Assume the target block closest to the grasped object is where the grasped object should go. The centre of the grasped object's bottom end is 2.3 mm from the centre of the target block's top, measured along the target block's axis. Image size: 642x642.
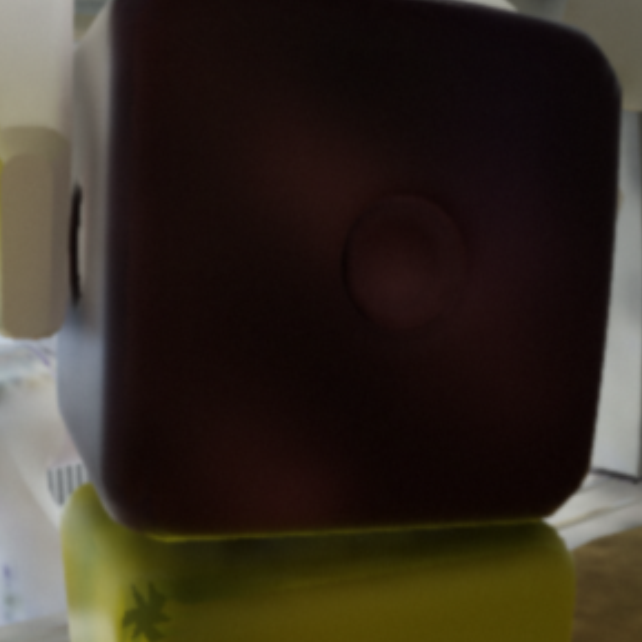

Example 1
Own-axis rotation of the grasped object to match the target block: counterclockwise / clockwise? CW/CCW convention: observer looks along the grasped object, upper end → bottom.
Counterclockwise

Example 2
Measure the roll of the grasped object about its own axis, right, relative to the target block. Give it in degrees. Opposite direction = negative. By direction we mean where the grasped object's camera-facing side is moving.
-1.7

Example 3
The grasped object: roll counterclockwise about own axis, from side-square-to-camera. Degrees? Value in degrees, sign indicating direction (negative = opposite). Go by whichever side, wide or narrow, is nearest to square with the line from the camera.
20.7

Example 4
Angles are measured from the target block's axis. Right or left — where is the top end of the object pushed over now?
It is pushed over to the right.

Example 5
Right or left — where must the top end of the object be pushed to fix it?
It must be pushed to the left.

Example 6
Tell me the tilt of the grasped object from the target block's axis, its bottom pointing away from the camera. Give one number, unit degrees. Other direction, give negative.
1.6

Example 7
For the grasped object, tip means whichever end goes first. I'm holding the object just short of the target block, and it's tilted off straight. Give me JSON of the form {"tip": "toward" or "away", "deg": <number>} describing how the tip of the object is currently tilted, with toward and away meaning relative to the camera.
{"tip": "away", "deg": 1.6}

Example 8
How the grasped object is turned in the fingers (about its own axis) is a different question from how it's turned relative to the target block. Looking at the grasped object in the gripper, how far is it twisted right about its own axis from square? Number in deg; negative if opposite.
5.1

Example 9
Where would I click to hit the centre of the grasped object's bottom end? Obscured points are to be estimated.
[291, 470]

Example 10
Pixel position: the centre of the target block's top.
[295, 497]

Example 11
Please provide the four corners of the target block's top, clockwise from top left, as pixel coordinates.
[66, 472], [384, 442], [584, 528], [140, 592]

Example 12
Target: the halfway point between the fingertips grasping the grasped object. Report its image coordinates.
[320, 264]

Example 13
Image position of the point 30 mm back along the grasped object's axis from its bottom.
[310, 97]

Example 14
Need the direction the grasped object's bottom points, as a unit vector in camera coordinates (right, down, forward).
[-0.03, 0.96, 0.27]

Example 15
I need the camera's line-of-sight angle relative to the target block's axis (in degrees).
74.8 deg

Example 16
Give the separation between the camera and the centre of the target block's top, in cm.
7.6 cm

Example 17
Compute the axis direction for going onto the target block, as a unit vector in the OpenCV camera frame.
[0.05, 0.97, 0.24]

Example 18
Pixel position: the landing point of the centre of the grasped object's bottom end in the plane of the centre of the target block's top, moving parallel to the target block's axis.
[291, 497]

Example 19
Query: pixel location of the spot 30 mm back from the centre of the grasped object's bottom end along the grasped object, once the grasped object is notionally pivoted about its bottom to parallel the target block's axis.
[280, 99]

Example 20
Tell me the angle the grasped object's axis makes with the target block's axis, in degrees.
4.8 deg
